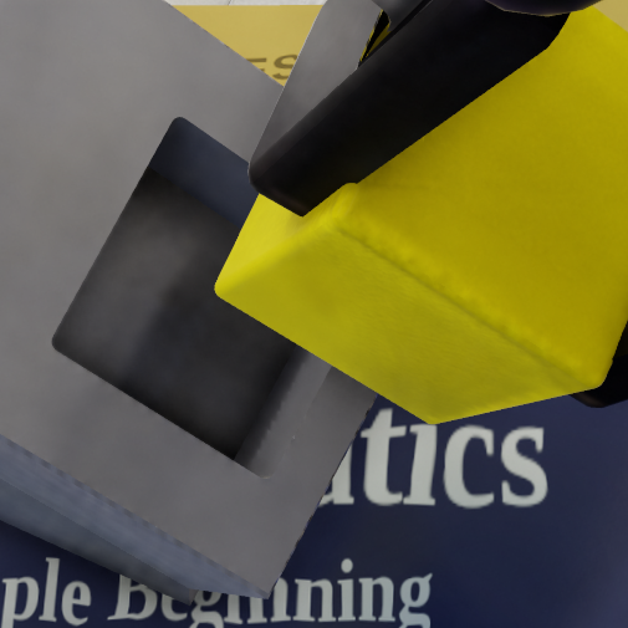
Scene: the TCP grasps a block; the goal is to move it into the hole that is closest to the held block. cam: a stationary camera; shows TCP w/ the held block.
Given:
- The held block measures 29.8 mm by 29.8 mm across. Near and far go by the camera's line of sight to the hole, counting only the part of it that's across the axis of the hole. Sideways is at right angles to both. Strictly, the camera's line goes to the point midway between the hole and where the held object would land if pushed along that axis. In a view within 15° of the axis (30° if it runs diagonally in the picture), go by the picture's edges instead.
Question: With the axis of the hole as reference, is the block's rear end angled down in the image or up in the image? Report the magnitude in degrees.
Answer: 1° up
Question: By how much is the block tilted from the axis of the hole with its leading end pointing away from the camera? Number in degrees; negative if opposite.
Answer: -2
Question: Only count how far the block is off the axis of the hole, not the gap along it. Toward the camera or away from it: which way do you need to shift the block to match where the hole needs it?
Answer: Toward
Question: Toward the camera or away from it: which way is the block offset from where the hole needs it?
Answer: Away
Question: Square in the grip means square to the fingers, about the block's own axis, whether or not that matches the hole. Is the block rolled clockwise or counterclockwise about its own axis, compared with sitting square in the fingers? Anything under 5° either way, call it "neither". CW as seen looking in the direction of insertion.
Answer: neither
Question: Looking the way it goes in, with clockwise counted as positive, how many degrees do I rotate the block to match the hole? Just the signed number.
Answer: +2
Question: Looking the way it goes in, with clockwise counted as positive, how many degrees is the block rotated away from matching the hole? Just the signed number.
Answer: -2
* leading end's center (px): x=379, y=244
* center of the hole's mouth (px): x=223, y=301
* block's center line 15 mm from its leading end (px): x=452, y=205
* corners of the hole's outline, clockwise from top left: x=176, y=112, x=388, y=260, x=268, y=482, x=47, y=345
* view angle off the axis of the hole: 22°
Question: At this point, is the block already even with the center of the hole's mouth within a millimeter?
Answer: no
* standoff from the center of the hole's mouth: 12.7 mm
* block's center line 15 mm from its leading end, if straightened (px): x=448, y=210
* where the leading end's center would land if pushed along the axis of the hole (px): x=331, y=267
